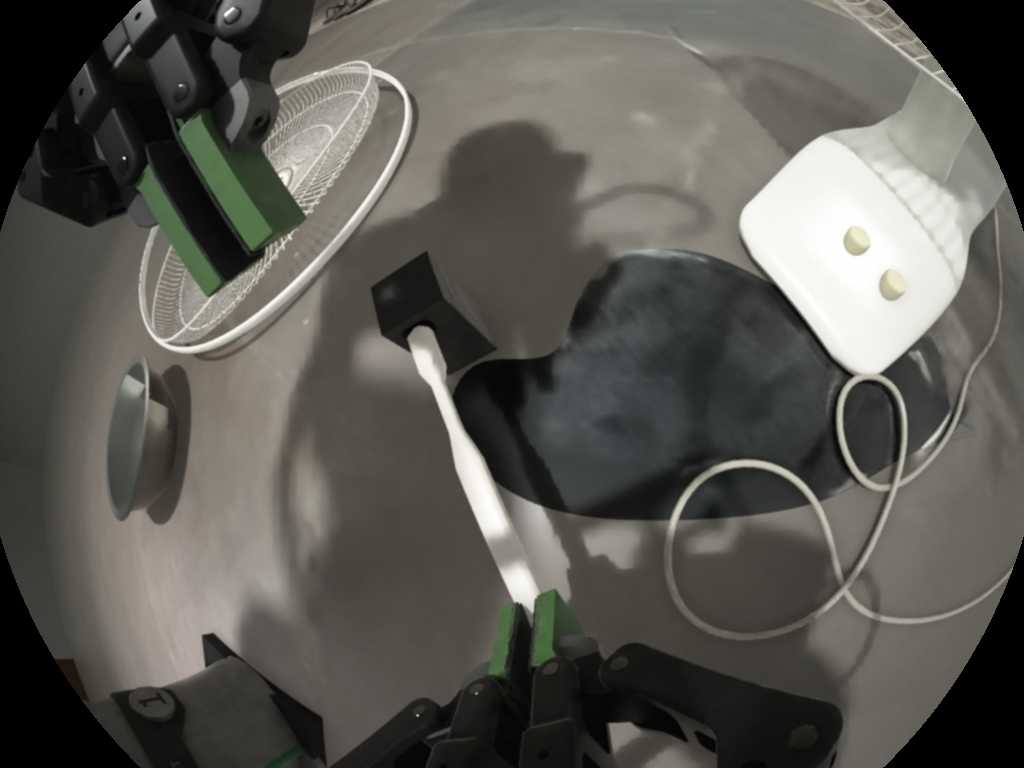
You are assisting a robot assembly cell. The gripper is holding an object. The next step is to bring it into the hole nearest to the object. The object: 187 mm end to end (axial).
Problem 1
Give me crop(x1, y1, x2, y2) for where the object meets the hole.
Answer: crop(350, 270, 480, 400)
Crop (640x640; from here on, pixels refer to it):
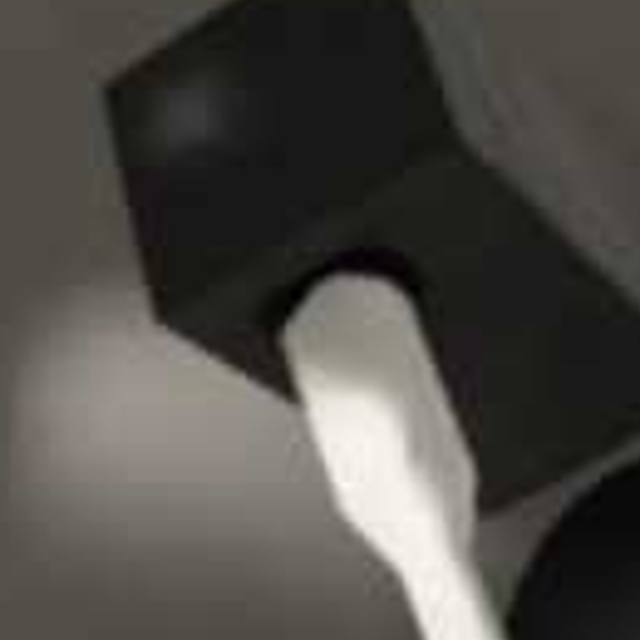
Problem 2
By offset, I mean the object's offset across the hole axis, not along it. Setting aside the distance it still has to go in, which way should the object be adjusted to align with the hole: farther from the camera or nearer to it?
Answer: Farther
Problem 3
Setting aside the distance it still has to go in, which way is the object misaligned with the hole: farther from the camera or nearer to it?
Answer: Nearer
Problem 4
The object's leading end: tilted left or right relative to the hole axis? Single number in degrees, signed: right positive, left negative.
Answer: -1.8
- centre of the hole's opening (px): (341,301)
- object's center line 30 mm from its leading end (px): (428,545)
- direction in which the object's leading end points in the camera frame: [-0.40, -0.83, 0.38]
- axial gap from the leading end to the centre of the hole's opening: 2.3 mm
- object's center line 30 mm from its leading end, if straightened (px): (420,554)
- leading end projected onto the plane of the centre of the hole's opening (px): (329,272)
